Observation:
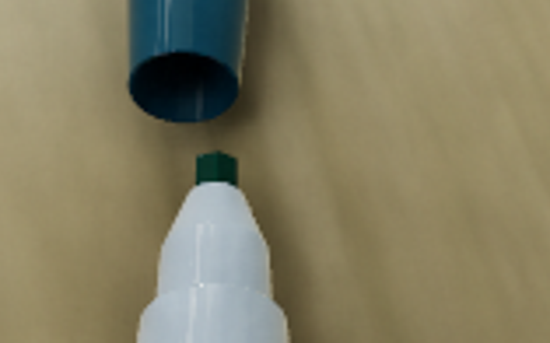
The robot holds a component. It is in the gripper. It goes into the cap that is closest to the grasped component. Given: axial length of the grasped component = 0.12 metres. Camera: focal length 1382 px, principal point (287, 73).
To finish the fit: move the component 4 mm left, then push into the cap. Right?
Yes. It's already straight, so go ahead.
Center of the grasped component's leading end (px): (212, 153)
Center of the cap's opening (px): (183, 88)
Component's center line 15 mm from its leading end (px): (210, 256)
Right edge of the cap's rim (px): (236, 90)
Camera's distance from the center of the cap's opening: 17.1 cm
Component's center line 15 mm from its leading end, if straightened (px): (209, 258)
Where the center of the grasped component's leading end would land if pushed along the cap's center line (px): (214, 87)
